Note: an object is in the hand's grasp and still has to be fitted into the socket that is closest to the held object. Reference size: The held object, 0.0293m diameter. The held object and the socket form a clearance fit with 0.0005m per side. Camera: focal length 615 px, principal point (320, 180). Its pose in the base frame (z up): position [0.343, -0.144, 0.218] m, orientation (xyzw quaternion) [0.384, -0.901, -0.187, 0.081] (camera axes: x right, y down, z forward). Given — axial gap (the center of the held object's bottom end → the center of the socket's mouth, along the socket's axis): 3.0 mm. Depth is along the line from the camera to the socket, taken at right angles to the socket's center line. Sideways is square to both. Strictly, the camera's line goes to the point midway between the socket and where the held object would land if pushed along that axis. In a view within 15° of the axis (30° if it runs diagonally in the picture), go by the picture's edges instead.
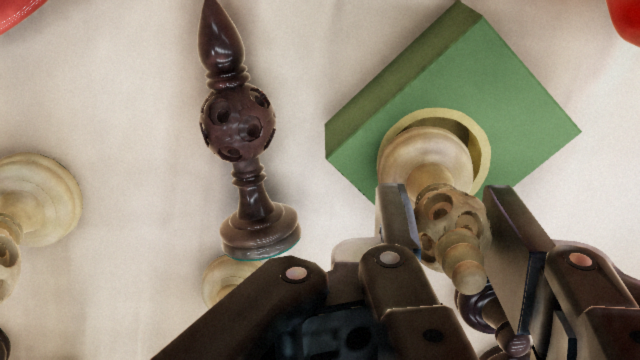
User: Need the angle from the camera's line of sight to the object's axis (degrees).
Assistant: 25
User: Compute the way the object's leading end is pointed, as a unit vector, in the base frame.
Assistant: [0.00, 0.00, -1.00]
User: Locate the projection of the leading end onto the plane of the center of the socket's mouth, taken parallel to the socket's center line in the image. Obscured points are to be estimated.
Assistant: (422, 165)
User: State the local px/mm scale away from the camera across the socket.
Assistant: 2.9
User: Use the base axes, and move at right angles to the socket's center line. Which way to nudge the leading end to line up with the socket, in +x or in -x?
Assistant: -x
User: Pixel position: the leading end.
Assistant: (423, 168)
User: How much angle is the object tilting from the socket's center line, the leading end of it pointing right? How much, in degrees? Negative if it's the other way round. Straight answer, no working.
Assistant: 0
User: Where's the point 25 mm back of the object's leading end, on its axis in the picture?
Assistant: (437, 203)
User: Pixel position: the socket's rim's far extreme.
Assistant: (450, 201)
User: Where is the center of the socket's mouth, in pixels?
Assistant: (433, 161)
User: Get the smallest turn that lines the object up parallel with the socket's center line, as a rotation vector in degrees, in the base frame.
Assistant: [0, 0, 0]
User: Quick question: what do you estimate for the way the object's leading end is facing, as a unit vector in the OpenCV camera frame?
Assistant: [0.00, -0.40, 0.91]
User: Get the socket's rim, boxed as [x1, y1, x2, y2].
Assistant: [385, 117, 481, 204]
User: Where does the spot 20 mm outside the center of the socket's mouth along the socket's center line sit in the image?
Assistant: (445, 187)
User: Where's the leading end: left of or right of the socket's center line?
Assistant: left
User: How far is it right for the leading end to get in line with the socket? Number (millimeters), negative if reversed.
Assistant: 3.8
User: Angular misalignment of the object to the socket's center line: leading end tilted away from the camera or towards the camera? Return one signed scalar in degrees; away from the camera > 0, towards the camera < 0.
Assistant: 0
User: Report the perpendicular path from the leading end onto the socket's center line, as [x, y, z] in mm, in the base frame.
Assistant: [-1.7, -3.4, 0.0]
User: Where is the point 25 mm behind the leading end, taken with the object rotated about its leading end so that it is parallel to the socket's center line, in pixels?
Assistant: (437, 203)
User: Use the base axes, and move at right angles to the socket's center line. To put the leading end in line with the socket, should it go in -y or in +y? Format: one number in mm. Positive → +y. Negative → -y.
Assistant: -3.4
